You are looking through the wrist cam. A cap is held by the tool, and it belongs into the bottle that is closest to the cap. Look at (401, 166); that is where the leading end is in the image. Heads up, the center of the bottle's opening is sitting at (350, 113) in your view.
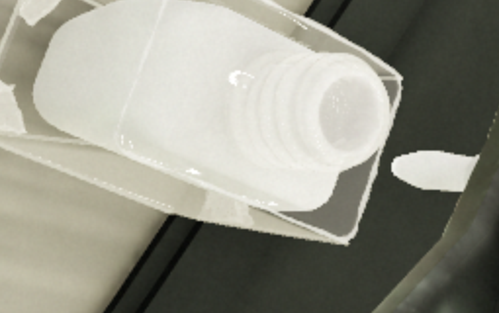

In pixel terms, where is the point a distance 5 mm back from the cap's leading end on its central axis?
(433, 170)
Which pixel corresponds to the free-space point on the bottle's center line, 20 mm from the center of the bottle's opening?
(488, 121)
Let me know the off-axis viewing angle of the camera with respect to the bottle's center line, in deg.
38 degrees
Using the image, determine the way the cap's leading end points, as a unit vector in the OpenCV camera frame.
[-0.71, 0.02, 0.70]
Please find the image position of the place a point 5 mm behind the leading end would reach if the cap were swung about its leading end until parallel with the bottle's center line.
(434, 169)
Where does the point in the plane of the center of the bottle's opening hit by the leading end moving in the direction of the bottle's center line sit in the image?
(381, 164)
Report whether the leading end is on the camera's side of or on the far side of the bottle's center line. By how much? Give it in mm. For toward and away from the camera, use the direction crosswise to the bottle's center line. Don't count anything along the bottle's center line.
Far side, 4.3 mm
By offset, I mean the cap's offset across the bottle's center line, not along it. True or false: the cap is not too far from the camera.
False
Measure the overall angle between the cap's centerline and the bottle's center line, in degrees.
2 degrees
